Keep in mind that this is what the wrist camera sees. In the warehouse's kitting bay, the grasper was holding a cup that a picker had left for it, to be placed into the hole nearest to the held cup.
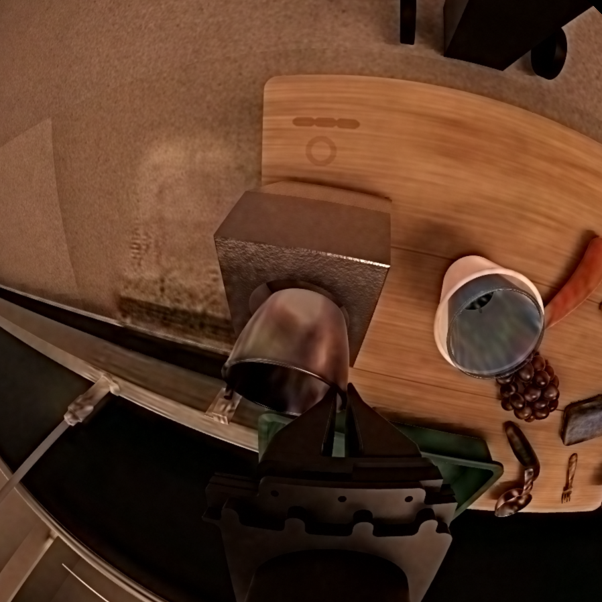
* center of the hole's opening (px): (297, 316)
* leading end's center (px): (304, 314)
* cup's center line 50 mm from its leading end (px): (285, 381)
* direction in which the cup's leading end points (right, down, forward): [0.24, -0.79, 0.56]
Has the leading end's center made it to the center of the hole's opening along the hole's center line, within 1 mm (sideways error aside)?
no
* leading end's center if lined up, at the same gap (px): (296, 322)
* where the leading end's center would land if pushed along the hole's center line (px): (306, 308)
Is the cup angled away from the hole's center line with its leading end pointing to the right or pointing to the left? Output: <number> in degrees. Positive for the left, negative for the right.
0
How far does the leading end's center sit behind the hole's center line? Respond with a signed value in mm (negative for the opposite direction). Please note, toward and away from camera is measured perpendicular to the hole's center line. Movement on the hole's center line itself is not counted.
-11
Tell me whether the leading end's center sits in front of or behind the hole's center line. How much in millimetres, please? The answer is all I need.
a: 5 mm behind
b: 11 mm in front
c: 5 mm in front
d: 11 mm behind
b
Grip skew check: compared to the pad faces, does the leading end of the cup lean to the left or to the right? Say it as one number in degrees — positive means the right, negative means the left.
7
